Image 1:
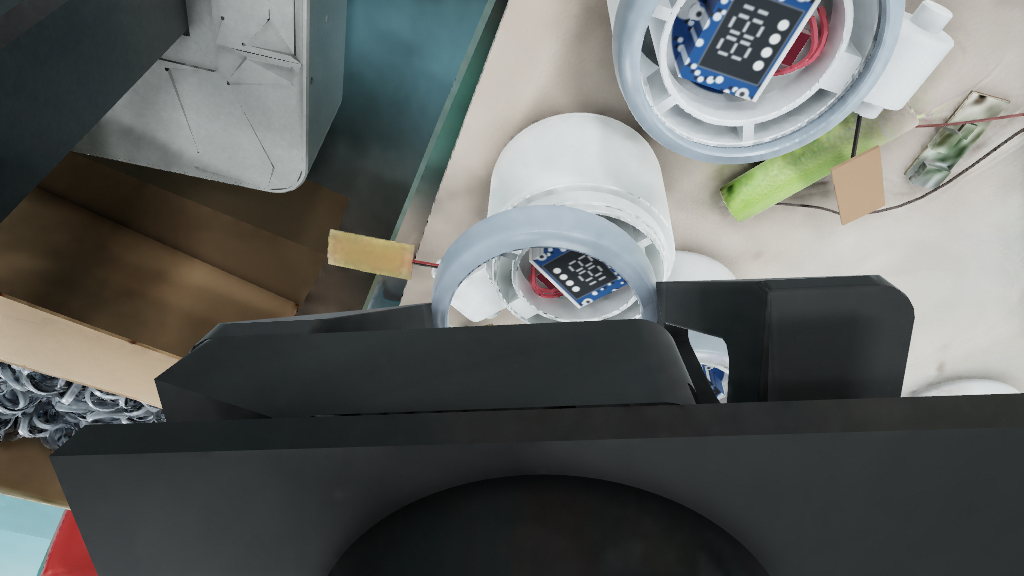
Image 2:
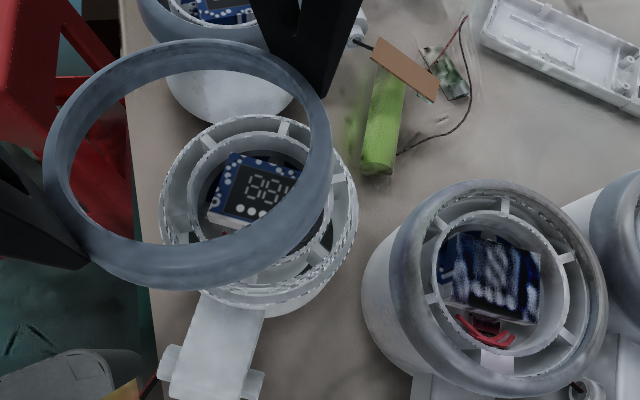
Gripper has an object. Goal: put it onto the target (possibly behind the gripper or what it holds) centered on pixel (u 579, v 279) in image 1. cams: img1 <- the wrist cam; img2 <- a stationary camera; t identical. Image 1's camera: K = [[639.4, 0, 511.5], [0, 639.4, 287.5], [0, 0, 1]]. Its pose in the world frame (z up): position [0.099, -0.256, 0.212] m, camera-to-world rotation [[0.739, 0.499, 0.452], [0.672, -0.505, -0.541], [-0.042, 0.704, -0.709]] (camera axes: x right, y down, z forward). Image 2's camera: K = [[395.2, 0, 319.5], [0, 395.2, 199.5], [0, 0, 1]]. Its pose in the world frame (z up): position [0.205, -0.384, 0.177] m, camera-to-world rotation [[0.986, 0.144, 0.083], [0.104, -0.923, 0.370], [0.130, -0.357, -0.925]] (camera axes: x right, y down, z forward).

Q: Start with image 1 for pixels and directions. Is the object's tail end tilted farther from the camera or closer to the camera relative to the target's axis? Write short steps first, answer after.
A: Leading end at [543, 302]
10 mm back along its center line: [543, 326]
If it were straight, that would be at [543, 330]
The difference has a component of 3.8 px closer to the camera
At about 2.6 px/mm, that's 3.8 / 2.6 = 1.5 mm
Its tail end leans asin(1.5 / 10) = 9° that way, so its leading end points farther from the camera
Answer: Closer
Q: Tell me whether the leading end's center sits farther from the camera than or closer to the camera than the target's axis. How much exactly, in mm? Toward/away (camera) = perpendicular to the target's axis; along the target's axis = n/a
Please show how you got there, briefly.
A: Image 1: leading end at [543, 302], target at [579, 279]
Image 2: leading end at [202, 161], target at [261, 193]
Let g be the gap along the axis, d the offset away from image 1's camera, and s the offset to the right in image 1
s ≈ -10.0 mm
In image 1 it looks 5.8 mm out along the axis: 0.69 g + 0.72 d + 0.03 s = 5.8
In image 2 it looks 7.6 mm out along the axis: 0.37 g - 0.75 d + 0.55 s = 7.6
Solving: g = 17.9 mm, d = -8.7 mm
Answer: Closer, 8.7 mm
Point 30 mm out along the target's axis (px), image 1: [582, 358]
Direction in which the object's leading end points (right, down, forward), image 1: [0.04, -0.59, 0.81]
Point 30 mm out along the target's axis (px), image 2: [260, 139]
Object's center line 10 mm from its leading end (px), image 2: [191, 134]
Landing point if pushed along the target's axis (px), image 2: [211, 190]
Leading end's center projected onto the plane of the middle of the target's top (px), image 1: [544, 258]
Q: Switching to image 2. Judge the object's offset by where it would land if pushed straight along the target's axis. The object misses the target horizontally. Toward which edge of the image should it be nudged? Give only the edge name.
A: right
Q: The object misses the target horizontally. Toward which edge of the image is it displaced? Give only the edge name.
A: left
